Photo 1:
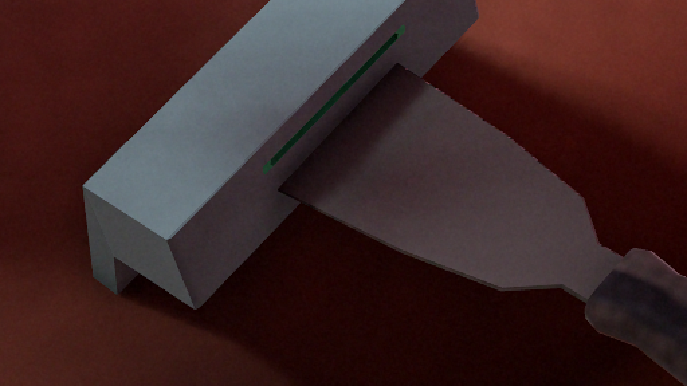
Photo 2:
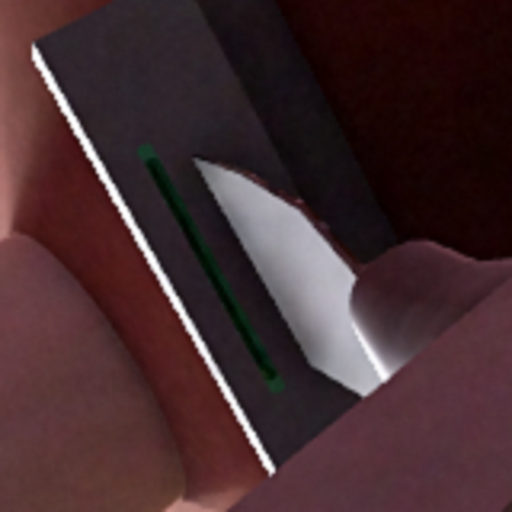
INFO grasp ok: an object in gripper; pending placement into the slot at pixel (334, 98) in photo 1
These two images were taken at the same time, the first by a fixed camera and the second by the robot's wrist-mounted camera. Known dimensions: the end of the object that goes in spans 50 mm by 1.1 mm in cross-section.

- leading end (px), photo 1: [338, 126]
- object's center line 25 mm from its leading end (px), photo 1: [410, 167]
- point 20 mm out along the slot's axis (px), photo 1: [392, 131]
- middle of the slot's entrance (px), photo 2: [212, 271]
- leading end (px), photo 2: [255, 262]
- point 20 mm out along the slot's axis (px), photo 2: [231, 283]
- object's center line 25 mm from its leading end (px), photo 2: [284, 276]
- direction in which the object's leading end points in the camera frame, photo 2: [-0.28, -0.02, 0.96]
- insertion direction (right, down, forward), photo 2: [-0.28, -0.03, 0.96]
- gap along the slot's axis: 1.4 mm
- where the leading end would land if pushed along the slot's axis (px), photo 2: [253, 261]
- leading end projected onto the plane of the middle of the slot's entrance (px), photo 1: [334, 123]
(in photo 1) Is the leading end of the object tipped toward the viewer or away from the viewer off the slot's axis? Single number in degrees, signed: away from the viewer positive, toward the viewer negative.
-0.3
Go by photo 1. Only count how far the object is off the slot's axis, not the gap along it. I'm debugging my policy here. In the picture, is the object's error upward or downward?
Downward
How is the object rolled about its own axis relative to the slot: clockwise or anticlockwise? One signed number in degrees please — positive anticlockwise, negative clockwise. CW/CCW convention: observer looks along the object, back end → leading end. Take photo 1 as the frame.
0.8
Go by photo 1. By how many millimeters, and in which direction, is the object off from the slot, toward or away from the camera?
6.3 mm away from the camera
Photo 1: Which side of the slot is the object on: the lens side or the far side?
the far side
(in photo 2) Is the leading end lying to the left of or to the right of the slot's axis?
right
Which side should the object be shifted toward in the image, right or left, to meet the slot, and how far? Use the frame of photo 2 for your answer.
Left, 8.4 mm
